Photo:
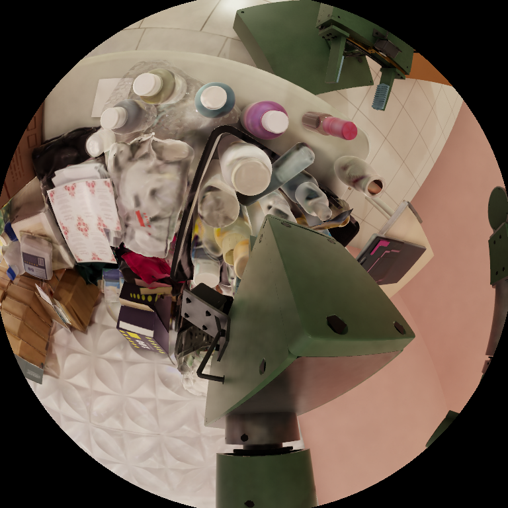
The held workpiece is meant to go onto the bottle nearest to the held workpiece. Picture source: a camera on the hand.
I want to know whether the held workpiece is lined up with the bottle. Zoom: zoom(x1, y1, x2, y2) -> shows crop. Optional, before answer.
zoom(200, 210, 300, 310)
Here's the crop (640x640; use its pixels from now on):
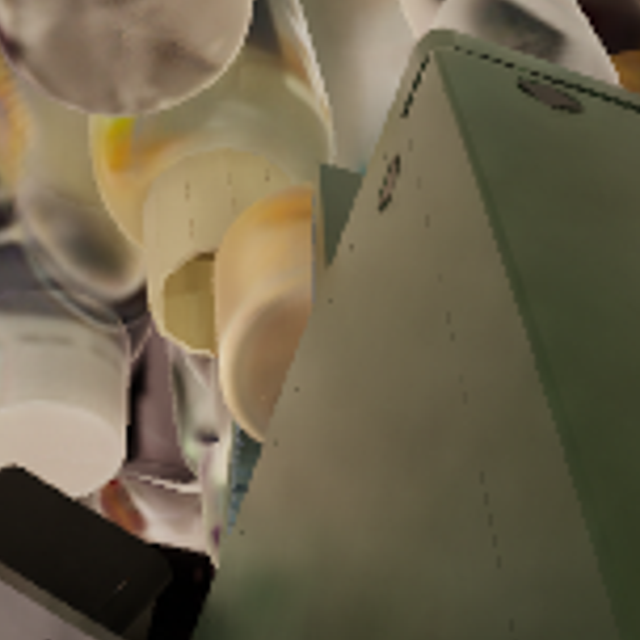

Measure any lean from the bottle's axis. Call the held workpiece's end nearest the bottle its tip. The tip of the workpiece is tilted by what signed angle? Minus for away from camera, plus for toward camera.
-14.6°

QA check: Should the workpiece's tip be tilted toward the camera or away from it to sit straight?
The tip should be tilted 14.6° toward the camera.

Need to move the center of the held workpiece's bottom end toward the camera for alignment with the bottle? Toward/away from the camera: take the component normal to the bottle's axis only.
No

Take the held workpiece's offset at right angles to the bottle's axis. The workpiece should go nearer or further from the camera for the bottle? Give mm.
Further, 12.1 mm.

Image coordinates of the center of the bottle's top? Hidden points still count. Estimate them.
[233, 302]

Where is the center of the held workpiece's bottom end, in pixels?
[318, 274]

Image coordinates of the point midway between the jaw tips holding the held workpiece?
[337, 310]

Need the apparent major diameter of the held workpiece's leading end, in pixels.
209 px

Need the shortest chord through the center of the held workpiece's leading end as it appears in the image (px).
178 px

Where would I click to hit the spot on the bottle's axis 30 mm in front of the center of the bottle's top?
[251, 418]

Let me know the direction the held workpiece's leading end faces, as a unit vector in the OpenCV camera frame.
[-0.13, -0.51, 0.85]

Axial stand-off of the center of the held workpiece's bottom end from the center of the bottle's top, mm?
8.4 mm

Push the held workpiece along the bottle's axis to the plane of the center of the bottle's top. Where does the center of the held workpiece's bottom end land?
[311, 244]

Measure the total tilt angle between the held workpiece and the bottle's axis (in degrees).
14.6°
